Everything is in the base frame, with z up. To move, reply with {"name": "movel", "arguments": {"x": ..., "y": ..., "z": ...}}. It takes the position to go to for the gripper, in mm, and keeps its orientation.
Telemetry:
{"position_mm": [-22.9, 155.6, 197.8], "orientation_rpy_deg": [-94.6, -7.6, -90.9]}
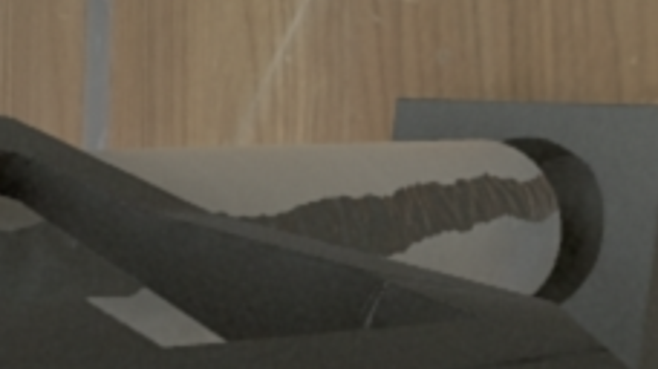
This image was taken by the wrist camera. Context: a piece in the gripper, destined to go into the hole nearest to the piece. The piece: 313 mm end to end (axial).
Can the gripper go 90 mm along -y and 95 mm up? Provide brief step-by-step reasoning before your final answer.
Now at [-22.9, 155.6, 197.8]
Move by [0.0, -90.0, 95.0]
x: -22.9 + 0.0 = -22.9
y: 155.6 - 90.0 = 65.6
z: 197.8 + 95.0 = 292.8
Answer: {"name": "movel", "arguments": {"x": -22.9, "y": 65.6, "z": 292.8}}
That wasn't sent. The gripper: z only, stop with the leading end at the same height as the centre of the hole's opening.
{"name": "movel", "arguments": {"x": -22.9, "y": 155.6, "z": 193.1}}
